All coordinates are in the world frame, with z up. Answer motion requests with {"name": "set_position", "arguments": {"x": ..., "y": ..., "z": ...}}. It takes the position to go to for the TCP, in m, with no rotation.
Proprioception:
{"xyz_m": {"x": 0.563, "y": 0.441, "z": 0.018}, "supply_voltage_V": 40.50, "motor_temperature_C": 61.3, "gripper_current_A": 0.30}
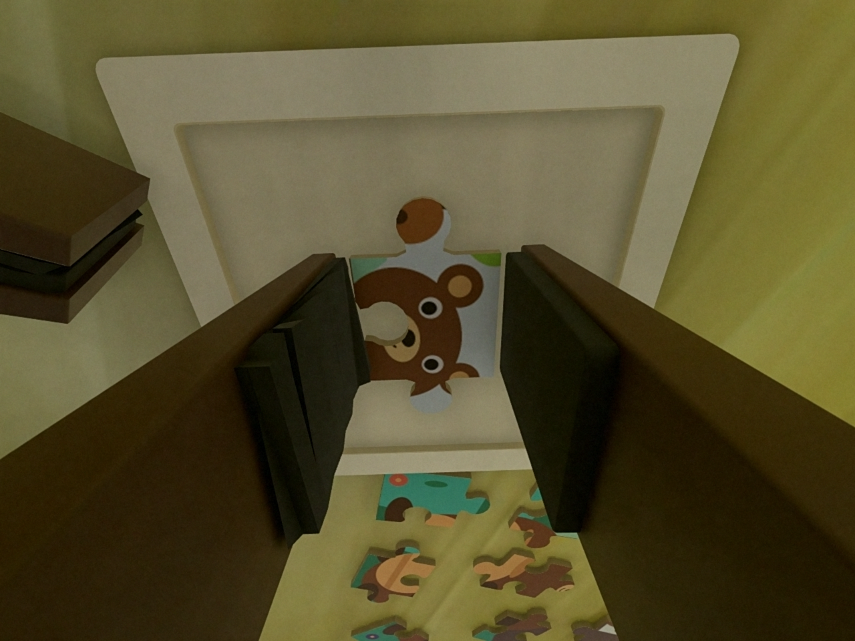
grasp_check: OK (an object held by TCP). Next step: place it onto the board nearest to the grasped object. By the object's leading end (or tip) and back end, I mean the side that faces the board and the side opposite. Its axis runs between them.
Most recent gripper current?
0.30 A
